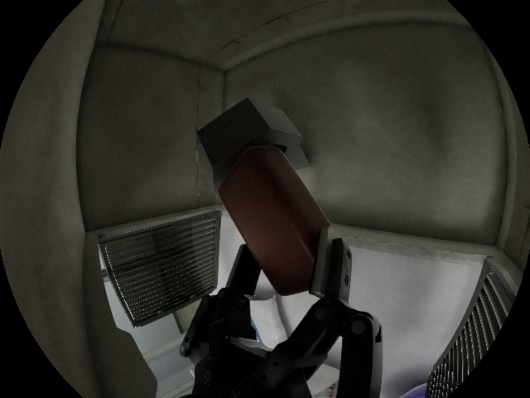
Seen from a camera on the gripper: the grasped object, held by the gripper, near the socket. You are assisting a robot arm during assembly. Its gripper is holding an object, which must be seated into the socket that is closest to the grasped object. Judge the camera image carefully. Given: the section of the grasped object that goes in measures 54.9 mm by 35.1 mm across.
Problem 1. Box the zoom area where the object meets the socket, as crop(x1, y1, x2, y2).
crop(140, 100, 380, 340)
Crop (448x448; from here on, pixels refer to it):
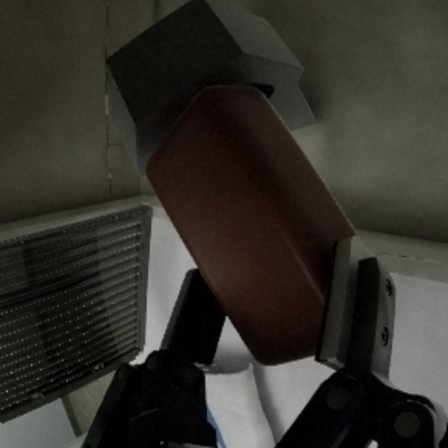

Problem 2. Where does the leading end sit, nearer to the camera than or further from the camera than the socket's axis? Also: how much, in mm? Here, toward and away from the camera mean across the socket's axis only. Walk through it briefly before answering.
Leading end at (194, 123), socket at (219, 123)
Gap along the axis ≈ 2.8 mm
Pushed straight in, it lands at (191, 118)
Its miss has a component of 18.3 px nearer to the camera
Scale that way ≈ 0.96 px/mm
Offset = 18.3 / 0.96 = 19.1 mm
Answer: Nearer, 19.1 mm

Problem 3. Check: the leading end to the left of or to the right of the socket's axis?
Left

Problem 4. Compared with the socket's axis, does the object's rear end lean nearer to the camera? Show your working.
If it were straight, the object would be seen about 65° from end-on
It's seen about 66° from end-on
Its rear end leans 66 - 65 = 1° further from the camera, so its leading end points nearer to the camera
Answer: No

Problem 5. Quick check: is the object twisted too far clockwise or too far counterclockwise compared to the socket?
counterclockwise

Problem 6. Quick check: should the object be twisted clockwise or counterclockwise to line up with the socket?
clockwise

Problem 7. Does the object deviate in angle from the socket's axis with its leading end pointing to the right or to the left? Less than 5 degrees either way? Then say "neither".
neither

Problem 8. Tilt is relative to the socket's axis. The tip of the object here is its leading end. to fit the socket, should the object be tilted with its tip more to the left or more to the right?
right
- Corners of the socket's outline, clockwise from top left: (232, 79), (280, 86), (210, 154), (159, 160)
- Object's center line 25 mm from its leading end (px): (225, 174)
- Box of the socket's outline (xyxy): [159, 79, 280, 160]
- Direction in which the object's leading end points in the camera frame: [-0.52, -0.83, 0.20]
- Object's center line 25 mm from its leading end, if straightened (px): (223, 175)
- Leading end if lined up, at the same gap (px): (222, 127)
